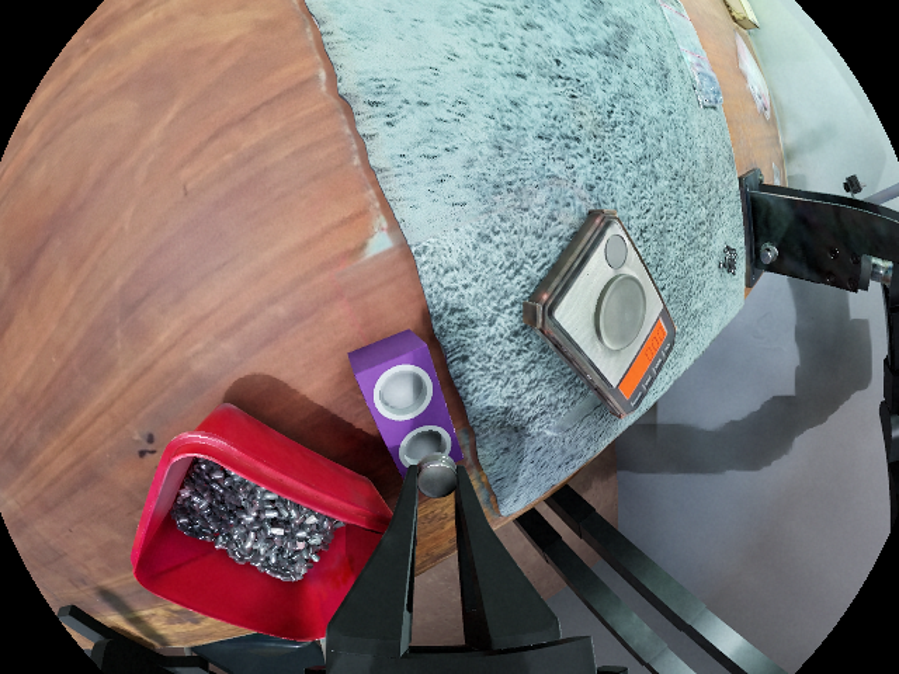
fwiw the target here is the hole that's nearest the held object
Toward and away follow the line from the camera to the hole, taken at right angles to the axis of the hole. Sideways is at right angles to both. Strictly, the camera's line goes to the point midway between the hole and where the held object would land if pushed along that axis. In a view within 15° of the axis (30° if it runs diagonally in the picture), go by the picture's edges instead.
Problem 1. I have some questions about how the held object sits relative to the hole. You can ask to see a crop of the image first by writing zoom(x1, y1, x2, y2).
zoom(350, 390, 500, 540)
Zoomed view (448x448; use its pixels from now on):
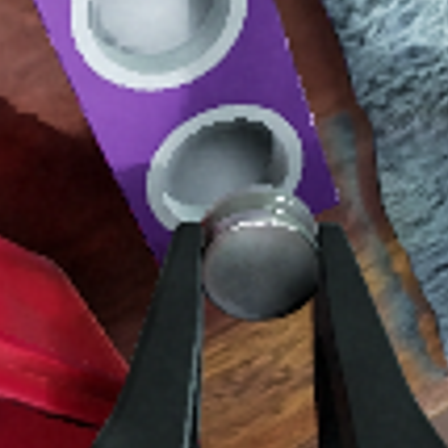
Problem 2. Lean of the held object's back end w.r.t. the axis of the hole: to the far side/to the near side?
near side
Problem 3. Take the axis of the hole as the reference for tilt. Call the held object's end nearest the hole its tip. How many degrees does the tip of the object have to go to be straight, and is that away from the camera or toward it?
16°, toward the camera
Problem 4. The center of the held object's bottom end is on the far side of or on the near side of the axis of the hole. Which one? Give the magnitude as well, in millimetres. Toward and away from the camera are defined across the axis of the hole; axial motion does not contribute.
far side, 0.3 mm
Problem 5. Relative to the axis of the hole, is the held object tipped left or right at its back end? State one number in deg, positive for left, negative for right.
13
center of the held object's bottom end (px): (258, 234)
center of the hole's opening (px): (226, 175)
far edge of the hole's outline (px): (251, 218)
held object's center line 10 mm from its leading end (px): (259, 270)
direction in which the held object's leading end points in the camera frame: [-0.06, -0.11, 0.99]
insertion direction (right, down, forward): [-0.38, -0.25, 0.89]
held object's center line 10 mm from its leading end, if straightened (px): (283, 276)
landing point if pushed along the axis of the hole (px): (224, 178)
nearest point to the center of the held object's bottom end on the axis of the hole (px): (260, 231)
